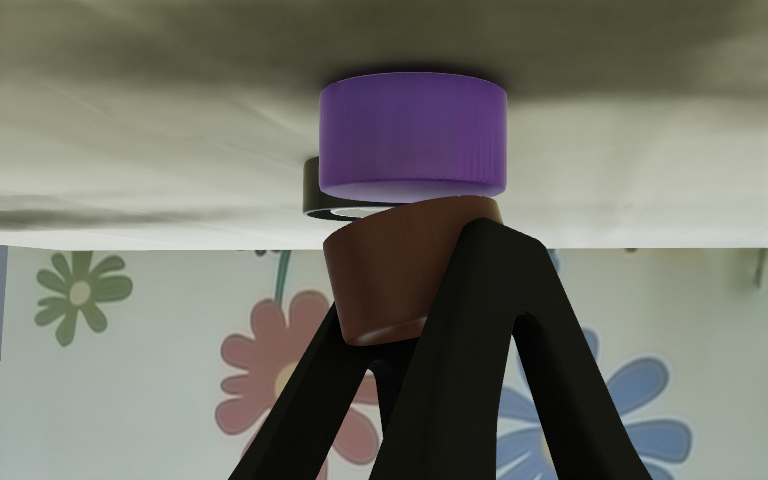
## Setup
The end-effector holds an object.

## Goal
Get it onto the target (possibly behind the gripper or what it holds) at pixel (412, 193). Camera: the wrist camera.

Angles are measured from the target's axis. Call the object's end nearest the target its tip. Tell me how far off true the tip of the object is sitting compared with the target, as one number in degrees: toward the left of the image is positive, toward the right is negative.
14°

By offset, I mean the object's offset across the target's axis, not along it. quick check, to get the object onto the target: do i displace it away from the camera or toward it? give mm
away from the camera, 2.9 mm

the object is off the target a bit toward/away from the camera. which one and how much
toward, 2.9 mm

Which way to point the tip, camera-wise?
Toward the camera.

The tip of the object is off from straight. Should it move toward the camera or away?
toward
